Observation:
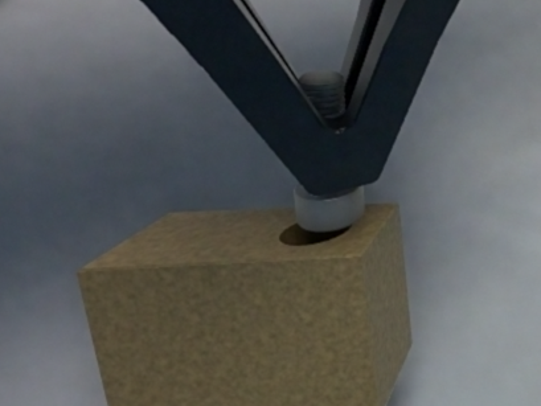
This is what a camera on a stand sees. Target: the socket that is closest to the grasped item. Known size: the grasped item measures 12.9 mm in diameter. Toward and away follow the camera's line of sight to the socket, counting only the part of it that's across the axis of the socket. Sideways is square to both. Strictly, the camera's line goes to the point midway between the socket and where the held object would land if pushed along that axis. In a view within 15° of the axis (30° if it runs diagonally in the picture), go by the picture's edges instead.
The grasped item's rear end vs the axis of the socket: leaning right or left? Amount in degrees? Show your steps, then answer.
Leading end at (331, 216)
30 mm back along its center line: (322, 89)
If it were straight, that would be at (315, 84)
The difference has a component of 5.7 px right
At about 5.64 px/mm, that's 5.7 / 5.64 = 1.0 mm
Its rear end leans asin(1.0 / 30) = 2° that way, so its leading end points left
Answer: right, 2 degrees
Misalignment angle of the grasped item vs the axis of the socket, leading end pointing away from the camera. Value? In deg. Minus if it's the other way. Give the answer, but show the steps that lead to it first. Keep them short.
If it were straight, the grasped item would be seen about 67° from end-on
It's seen about 59° from end-on
Its rear end leans 67 - 59 = 8° closer to the camera, so its leading end points farther from the camera
Answer: 8
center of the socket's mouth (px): (317, 229)
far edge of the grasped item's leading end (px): (329, 201)
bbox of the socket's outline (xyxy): [278, 215, 353, 246]
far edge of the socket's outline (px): (315, 217)
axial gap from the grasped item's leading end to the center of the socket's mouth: 2.3 mm
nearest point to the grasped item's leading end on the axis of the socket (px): (315, 219)
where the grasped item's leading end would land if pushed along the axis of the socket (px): (332, 225)
